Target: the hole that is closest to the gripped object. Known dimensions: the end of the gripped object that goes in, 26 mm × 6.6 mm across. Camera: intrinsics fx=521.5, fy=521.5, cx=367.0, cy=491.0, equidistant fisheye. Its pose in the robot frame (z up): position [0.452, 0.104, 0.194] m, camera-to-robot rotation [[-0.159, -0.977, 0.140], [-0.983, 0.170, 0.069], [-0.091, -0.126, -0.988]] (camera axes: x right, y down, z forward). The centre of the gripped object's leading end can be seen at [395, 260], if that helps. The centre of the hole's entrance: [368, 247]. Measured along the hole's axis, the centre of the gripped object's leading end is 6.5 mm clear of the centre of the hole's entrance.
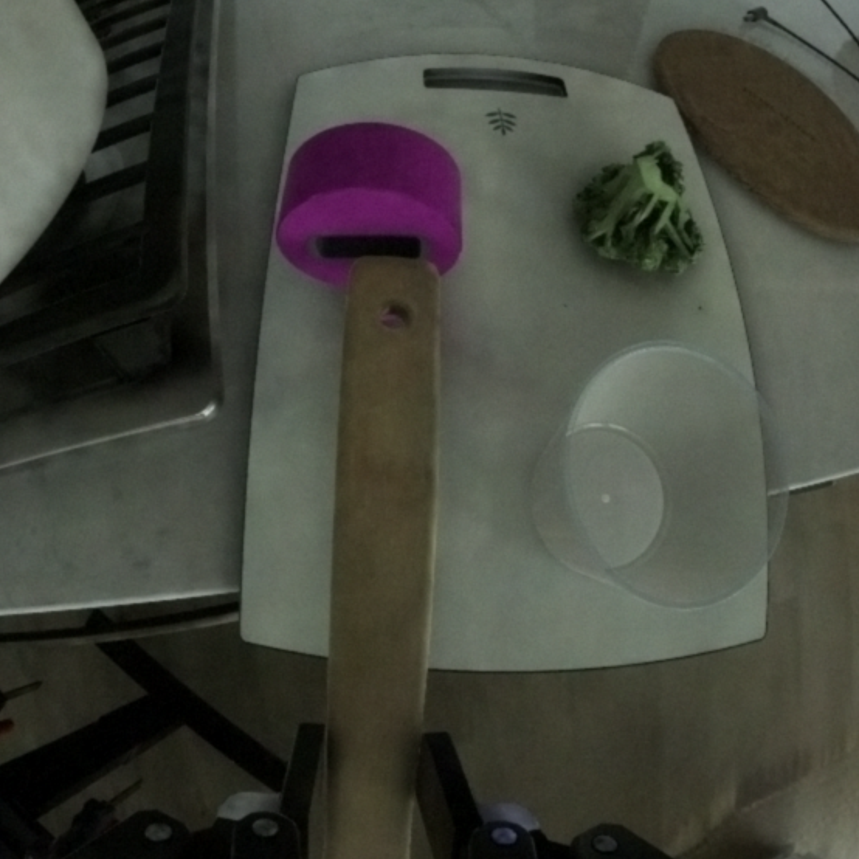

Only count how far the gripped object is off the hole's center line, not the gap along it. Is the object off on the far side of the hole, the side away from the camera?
No

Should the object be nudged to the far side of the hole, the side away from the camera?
Yes

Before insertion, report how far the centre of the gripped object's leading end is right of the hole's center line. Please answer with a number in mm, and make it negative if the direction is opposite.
8.1

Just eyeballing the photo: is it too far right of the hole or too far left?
It's too far right.

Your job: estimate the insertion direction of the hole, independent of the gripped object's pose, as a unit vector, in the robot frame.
[0.97, -0.23, 0.00]

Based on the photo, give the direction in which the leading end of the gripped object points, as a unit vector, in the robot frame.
[0.98, -0.21, 0.00]

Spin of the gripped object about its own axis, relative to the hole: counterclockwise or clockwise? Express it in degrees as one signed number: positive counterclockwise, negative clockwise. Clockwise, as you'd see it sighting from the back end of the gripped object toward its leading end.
-7

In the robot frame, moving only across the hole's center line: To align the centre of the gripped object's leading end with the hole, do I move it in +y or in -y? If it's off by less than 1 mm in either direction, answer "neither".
+y

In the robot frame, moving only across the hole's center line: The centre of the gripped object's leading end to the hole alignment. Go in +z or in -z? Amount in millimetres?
3.2 mm -z

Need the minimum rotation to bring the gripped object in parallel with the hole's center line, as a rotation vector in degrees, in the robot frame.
[0, 0, -1]

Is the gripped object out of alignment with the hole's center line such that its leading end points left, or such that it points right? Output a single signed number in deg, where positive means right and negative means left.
-1

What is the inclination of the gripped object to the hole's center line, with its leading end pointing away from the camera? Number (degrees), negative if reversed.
0
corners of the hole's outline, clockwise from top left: [312, 236], [421, 236], [421, 259], [320, 258]
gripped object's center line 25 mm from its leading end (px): [392, 337]
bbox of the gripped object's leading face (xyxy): [357, 252, 433, 267]
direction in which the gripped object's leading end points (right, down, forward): [0.05, -0.99, 0.13]
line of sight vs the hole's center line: 56 degrees
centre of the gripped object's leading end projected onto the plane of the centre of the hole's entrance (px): [396, 241]
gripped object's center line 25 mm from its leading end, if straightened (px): [390, 337]
